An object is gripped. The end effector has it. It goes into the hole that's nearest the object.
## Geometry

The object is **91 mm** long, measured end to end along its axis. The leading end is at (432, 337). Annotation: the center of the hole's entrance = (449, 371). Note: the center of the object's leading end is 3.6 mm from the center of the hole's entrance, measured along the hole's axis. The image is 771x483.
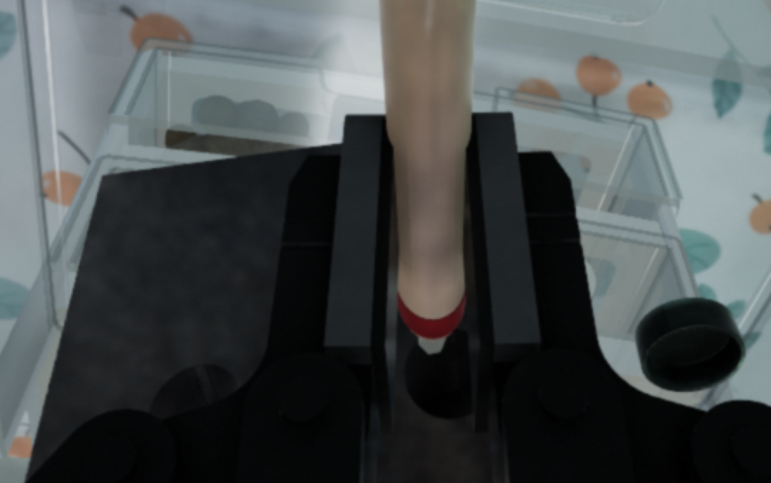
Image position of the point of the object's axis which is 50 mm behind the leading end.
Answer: (430, 148)
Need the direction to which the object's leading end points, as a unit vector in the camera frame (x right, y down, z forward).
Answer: [0.01, 0.66, 0.75]
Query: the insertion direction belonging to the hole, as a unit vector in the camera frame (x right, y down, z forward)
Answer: [0.07, 0.78, 0.62]
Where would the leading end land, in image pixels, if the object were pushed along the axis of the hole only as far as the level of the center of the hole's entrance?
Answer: (433, 351)
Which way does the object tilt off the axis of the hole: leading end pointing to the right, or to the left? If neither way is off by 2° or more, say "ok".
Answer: left
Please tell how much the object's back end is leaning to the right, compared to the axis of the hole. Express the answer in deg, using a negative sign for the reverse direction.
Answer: 3
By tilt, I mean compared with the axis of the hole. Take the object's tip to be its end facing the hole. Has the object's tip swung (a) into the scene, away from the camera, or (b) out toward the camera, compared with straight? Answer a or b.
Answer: a
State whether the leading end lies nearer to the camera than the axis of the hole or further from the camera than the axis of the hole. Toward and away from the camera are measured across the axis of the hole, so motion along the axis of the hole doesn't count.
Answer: further
